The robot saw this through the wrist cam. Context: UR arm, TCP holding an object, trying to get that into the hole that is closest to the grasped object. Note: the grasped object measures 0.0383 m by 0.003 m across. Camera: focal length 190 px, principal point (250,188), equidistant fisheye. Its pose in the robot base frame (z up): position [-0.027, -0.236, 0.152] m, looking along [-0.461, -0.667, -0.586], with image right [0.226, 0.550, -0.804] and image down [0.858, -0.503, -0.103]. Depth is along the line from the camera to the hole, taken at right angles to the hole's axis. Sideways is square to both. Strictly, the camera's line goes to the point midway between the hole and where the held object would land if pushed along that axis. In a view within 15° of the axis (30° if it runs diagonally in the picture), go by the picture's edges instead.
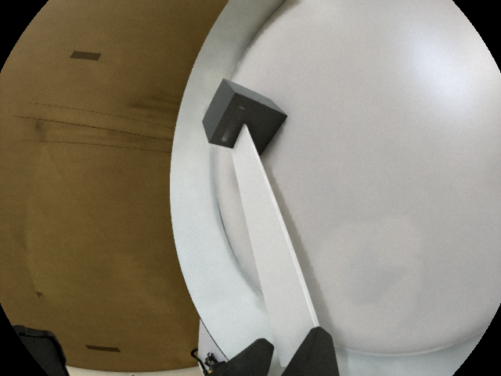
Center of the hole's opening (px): (232,124)
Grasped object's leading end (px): (238,138)
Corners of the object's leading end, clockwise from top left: (243,123), (246,124), (233,152), (231,151)
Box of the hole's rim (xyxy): [221, 107, 243, 140]
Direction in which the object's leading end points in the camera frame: [-0.19, -0.69, 0.70]
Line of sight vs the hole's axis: 34°
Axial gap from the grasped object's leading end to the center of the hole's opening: 1.2 mm
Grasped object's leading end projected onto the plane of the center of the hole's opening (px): (238,138)

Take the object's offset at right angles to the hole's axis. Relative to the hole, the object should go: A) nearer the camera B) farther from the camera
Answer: A

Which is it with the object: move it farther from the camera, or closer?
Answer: Move it closer to the camera, 19.6 mm.

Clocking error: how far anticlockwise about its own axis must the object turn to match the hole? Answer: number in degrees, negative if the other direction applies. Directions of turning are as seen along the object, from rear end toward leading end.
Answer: -6

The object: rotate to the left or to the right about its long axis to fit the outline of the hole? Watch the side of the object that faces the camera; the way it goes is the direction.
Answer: Right

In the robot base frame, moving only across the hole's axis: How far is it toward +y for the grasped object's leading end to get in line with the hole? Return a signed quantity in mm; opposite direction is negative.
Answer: 12.8

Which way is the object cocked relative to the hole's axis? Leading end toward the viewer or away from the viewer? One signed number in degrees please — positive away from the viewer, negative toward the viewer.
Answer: 9

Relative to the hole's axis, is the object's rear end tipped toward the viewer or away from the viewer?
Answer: Toward

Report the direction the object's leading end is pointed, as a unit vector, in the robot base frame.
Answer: [-0.96, -0.22, -0.18]

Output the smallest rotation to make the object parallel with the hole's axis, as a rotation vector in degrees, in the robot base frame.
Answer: [-2, 10, -1]

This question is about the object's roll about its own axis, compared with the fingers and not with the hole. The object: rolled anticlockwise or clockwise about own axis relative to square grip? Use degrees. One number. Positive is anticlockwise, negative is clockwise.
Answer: 8

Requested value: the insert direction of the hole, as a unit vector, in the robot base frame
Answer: [-0.98, -0.22, 0.00]

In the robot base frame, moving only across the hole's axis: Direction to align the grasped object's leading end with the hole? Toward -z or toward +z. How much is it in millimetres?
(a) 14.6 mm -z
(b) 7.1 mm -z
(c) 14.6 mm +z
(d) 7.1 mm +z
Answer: c
